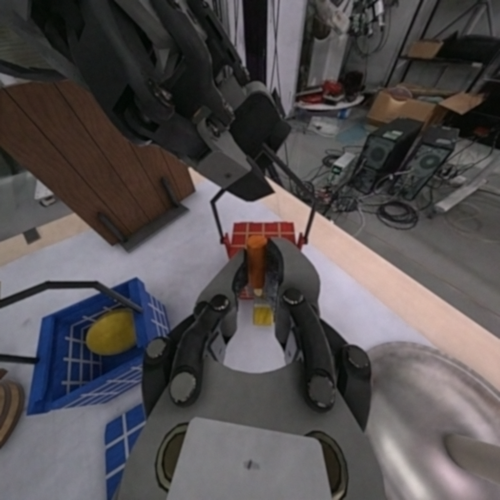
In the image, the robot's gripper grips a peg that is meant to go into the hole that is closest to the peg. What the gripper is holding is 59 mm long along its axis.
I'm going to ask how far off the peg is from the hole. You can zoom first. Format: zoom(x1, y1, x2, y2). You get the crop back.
zoom(220, 260, 320, 360)
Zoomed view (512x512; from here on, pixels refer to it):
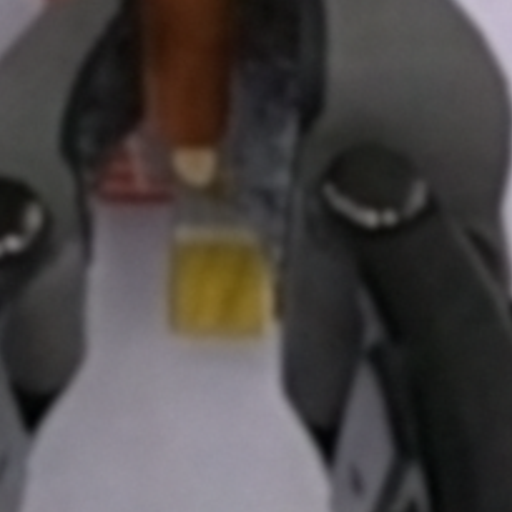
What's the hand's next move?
Swing the peg's tail end 11.5° toward the camera, pivoting on its lower end. Move the peg 4.4 mm right and 6.5 mm away from the camera. Then slide it straight in.
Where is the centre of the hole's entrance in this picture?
[219, 182]
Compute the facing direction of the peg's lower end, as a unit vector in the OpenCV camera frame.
[0.05, 0.74, 0.67]
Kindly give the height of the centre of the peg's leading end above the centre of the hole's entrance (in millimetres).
19.6 mm
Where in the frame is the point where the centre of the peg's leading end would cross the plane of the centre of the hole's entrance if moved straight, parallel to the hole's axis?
[196, 216]
